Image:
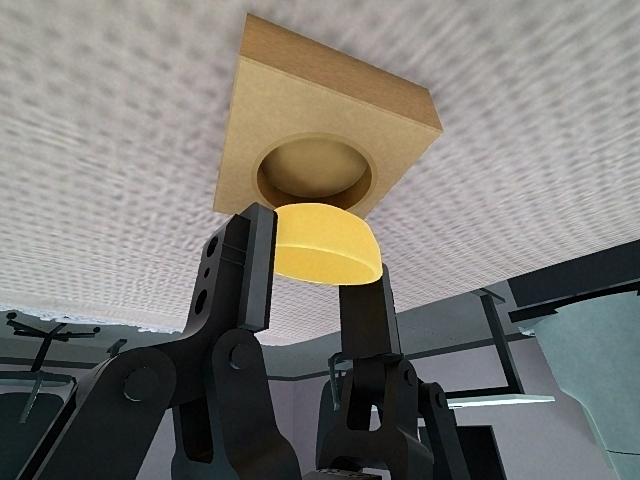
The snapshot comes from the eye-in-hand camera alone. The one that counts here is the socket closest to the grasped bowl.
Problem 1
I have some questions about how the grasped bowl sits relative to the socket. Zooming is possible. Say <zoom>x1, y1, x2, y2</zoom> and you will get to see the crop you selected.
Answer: <zoom>210, 70, 440, 300</zoom>
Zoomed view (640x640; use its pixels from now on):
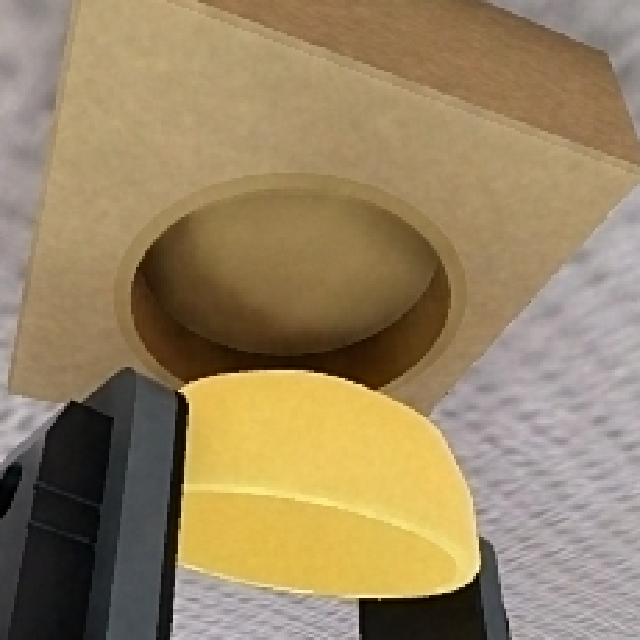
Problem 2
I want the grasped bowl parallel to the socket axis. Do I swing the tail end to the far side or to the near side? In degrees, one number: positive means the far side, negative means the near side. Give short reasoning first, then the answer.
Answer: If it were straight, the grasped bowl would be seen about 55° from end-on
It's seen about 66° from end-on
Its tail end leans 66 - 55 = 11° to the far side, so its leading end points to the near side
Answer: -11
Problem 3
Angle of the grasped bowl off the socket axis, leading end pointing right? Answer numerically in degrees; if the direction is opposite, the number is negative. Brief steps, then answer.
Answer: Leading end at (309, 414)
10 mm back along its center line: (298, 481)
If it were straight, that would be at (312, 476)
The difference has a component of 13.9 px left
At about 7.49 px/mm, that's 13.9 / 7.49 = 1.9 mm
Its tail end leans asin(1.9 / 10) = 11° that way, so its leading end points right
Answer: 11
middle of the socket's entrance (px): (290, 316)
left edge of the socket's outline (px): (131, 321)
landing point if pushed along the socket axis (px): (305, 314)
